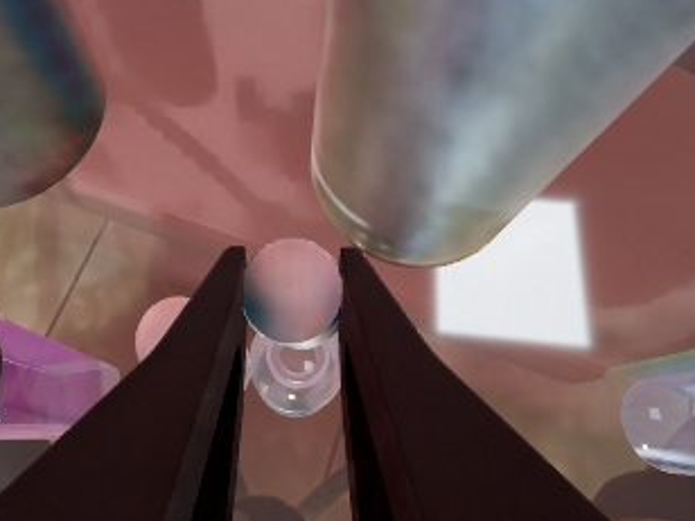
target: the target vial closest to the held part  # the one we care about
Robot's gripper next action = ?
Swing the held part's rear end 6° right and 5° toward the top of the picture, pivoting on its lower end. Move the held part 6.4 mm toward the bottom of the picture. Then guide it straight on.
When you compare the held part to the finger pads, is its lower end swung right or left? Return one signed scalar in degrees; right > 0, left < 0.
5
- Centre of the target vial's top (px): x=298, y=351
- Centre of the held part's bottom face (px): x=301, y=302
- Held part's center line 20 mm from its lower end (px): x=292, y=290
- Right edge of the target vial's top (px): x=326, y=351
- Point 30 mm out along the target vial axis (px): x=300, y=332
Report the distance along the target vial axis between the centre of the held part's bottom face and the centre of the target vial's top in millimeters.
Hard to tell from nearly end-on: probably 18 to 34 mm. A look from the side would settle it.
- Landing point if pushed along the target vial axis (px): x=299, y=320
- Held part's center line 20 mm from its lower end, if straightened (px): x=303, y=280
